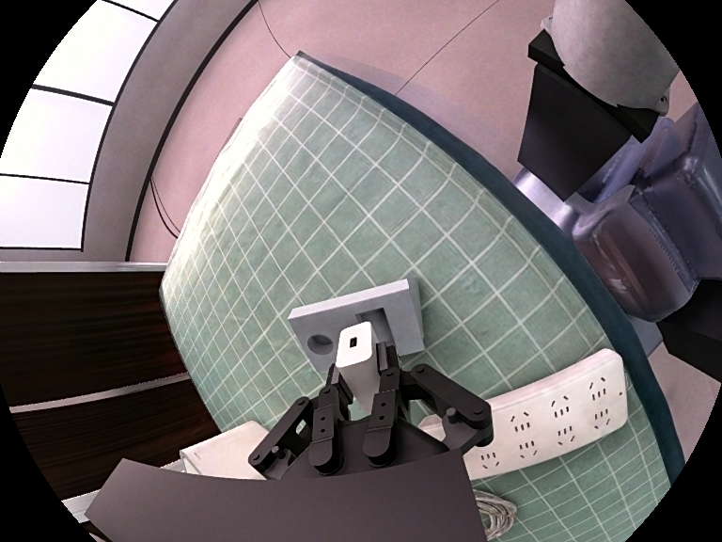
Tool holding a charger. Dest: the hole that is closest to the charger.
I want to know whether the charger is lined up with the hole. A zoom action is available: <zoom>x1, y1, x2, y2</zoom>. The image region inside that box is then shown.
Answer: <zoom>280, 280, 440, 440</zoom>
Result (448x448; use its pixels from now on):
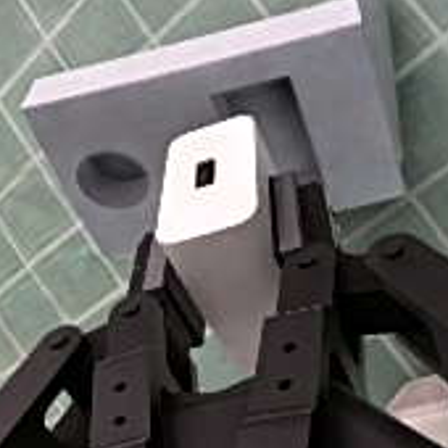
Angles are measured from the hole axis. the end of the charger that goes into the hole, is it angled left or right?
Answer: left
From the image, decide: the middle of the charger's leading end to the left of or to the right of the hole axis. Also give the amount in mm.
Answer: 8.9 mm left
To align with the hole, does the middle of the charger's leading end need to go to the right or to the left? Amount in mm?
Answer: 8.9 mm right
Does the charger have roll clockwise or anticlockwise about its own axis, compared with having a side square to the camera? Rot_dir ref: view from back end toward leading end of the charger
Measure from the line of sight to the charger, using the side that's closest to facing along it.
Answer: Anticlockwise
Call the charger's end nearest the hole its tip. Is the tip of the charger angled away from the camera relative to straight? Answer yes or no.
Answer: yes
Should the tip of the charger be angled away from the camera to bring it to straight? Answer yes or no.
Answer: no
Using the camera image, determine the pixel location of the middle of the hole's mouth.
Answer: (271, 146)
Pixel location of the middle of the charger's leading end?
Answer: (242, 190)
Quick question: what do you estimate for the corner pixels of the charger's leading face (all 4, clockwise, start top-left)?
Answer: (176, 137), (247, 113), (302, 237), (237, 257)
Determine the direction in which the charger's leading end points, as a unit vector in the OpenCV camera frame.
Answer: [0.01, -0.31, 0.95]
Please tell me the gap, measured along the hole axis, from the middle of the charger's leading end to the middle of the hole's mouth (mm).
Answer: 24.1
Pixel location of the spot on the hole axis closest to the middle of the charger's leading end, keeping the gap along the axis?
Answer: (271, 193)
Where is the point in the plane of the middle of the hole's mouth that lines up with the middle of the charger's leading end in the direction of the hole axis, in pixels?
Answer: (244, 143)
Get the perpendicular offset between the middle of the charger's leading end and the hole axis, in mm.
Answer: 8.9
